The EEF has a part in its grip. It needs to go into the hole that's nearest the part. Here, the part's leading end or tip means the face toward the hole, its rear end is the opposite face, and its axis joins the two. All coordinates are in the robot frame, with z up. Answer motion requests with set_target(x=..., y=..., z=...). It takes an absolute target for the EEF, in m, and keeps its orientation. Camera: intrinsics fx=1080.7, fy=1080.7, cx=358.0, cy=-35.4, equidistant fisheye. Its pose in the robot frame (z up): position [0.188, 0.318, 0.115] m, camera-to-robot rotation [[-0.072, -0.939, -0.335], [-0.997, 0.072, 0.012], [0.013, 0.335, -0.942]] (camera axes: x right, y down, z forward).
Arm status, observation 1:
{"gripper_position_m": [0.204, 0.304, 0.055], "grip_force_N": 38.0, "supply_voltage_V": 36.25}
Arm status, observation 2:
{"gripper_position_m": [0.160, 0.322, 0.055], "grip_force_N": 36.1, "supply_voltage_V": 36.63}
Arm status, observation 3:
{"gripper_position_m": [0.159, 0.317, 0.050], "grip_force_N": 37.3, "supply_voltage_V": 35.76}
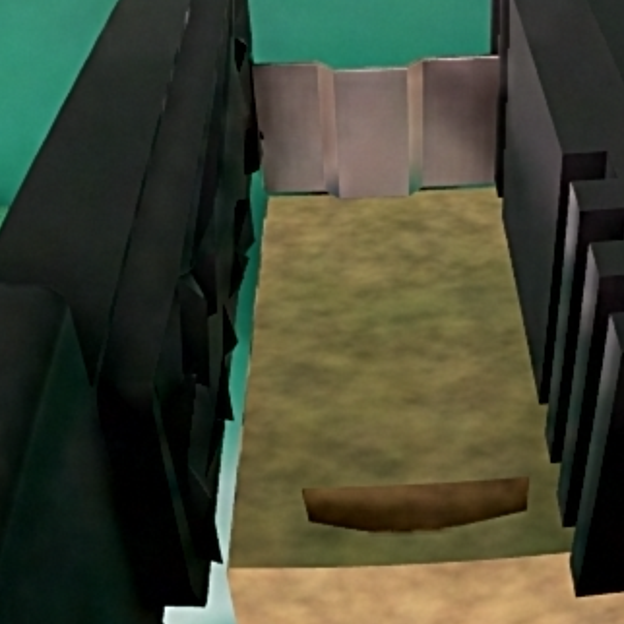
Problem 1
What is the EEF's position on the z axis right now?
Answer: 0.050
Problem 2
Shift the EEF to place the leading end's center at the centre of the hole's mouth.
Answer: set_target(x=0.126, y=0.316, z=0.050)
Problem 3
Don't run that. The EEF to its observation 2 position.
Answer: set_target(x=0.160, y=0.322, z=0.055)
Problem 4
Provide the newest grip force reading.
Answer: 37.3 N
